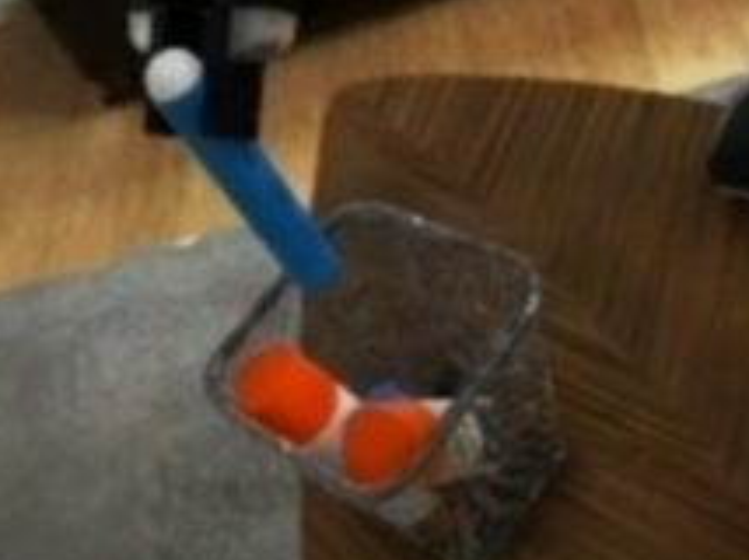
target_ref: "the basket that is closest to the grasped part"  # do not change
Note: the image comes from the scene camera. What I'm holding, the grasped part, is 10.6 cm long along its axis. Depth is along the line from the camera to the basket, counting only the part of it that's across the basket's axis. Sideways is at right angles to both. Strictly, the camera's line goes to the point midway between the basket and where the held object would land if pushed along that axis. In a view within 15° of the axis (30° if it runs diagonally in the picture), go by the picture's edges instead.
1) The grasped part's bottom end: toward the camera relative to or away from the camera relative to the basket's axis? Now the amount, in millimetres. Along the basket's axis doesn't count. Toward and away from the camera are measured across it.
17 mm away

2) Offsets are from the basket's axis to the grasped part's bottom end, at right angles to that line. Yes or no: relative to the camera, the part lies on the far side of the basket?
Yes

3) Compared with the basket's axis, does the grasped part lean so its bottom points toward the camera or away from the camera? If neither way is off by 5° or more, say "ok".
ok
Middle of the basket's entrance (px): [360, 334]
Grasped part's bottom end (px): [315, 270]
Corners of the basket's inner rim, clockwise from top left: [347, 199], [542, 277], [377, 503], [197, 385]
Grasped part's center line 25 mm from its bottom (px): [284, 227]
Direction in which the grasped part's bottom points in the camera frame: [0.48, 0.61, 0.63]
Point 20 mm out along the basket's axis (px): [337, 301]
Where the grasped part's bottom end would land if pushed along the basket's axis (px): [339, 303]
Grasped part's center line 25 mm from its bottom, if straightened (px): [284, 227]
